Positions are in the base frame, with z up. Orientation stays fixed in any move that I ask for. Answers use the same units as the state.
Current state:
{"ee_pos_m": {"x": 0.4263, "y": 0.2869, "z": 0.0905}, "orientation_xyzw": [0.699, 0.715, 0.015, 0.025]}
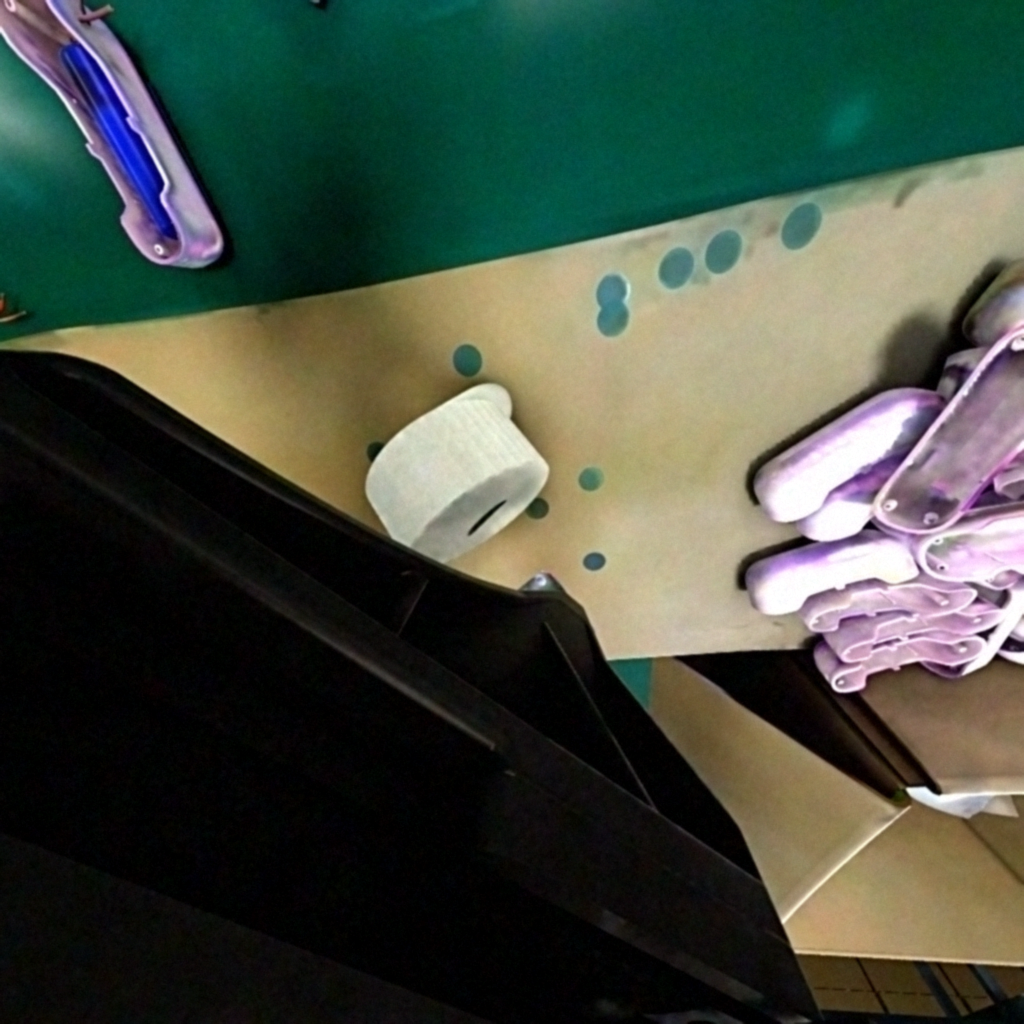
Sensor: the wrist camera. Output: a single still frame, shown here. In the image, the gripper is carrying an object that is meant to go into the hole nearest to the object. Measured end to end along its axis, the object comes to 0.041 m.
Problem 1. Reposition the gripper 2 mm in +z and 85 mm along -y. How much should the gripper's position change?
{"x": 0.0000, "y": -0.0850, "z": 0.0020}
